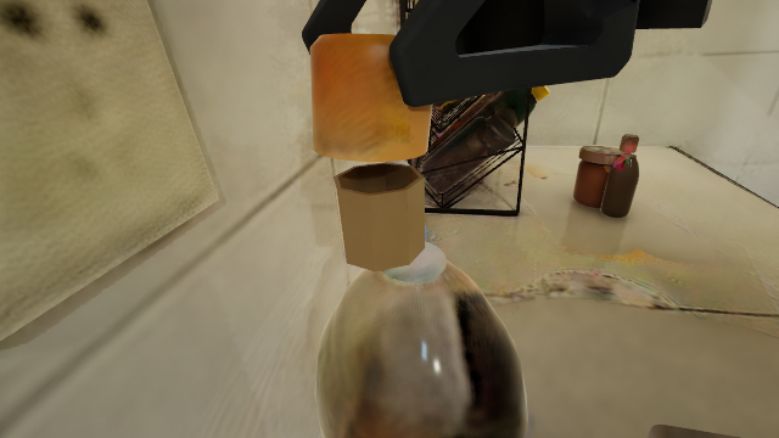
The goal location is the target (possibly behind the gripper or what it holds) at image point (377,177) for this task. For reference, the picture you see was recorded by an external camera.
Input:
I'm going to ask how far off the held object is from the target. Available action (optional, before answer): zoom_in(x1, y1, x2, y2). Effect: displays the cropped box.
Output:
zoom_in(290, 40, 540, 290)
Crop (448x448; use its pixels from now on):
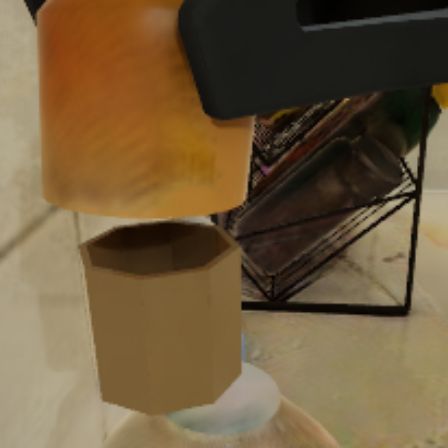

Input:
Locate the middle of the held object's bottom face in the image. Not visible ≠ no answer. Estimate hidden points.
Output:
(144, 192)

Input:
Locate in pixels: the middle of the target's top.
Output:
(157, 246)

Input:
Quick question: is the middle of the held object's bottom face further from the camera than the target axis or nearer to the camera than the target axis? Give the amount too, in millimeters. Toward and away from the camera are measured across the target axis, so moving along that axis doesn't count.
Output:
nearer, 0.9 mm

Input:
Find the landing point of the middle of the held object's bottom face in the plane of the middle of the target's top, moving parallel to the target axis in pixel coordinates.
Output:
(149, 248)

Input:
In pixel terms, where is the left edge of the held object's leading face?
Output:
(39, 191)

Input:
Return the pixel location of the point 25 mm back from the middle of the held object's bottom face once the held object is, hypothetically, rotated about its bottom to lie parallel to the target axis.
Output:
(131, 24)

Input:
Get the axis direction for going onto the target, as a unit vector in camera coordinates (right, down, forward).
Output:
[0.06, 0.89, 0.46]

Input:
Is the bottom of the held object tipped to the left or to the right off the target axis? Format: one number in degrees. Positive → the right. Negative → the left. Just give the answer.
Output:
-5.0

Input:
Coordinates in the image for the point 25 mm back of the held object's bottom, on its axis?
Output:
(145, 24)

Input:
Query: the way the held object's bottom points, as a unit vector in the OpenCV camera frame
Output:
[-0.03, 0.92, 0.40]

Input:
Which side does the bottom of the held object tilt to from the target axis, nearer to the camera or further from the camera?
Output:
nearer

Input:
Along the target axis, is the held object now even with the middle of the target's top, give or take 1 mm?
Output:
no

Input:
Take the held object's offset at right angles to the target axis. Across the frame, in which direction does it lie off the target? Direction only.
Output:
left

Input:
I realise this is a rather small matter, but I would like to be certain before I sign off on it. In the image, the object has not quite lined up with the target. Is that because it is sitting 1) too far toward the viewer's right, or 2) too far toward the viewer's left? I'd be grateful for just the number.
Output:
2
